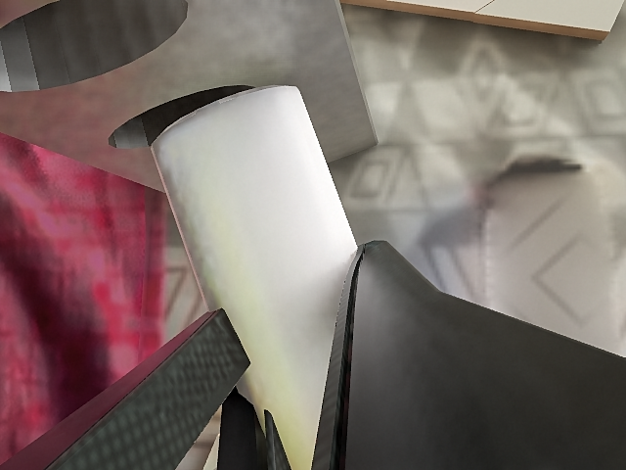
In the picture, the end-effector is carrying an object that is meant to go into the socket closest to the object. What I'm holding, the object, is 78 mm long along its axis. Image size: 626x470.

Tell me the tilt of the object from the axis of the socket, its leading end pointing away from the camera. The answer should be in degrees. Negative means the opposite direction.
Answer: -5
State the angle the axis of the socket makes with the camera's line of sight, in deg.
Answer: 65°
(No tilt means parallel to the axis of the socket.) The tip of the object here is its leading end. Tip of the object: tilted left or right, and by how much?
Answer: Left by 4°
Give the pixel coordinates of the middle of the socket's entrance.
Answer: (183, 118)
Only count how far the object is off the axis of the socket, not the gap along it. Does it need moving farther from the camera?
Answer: Yes.
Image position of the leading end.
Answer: (221, 112)
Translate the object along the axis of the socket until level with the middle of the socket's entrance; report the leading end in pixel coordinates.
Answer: (217, 98)
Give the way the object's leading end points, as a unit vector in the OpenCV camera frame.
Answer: [-0.34, -0.94, 0.07]
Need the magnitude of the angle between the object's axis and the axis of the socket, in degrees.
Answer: 6°
